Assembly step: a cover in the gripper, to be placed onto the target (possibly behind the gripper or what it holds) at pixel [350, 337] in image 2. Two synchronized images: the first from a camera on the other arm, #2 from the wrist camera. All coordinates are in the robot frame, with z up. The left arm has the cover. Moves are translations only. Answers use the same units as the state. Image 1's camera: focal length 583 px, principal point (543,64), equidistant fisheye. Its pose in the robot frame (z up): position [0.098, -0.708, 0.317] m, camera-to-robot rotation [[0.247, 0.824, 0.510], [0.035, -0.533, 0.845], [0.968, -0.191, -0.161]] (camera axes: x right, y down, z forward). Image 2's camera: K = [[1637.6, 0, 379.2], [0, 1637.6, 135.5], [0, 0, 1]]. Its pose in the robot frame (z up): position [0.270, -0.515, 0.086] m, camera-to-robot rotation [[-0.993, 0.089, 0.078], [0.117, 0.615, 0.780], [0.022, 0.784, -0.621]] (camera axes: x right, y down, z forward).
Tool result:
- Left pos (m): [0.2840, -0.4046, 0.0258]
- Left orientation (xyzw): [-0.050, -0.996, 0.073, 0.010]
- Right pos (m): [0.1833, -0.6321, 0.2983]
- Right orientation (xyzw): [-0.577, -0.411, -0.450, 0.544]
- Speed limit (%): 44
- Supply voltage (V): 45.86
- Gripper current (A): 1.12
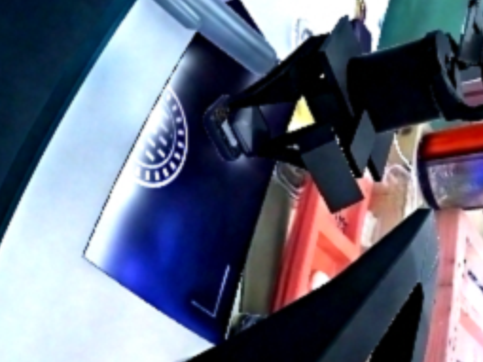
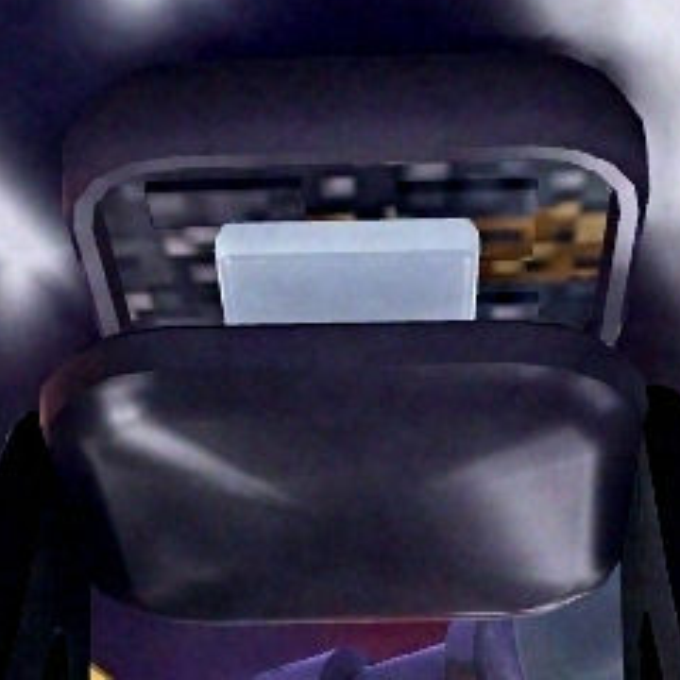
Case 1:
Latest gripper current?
1.12 A

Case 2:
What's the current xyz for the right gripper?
[0.1833, -0.6321, 0.2983]

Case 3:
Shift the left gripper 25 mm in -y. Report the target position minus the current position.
[0.0000, -0.0250, 0.0000]

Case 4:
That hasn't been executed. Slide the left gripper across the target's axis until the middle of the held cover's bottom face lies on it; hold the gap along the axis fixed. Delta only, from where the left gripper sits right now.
[0.0000, 0.0023, 0.0000]
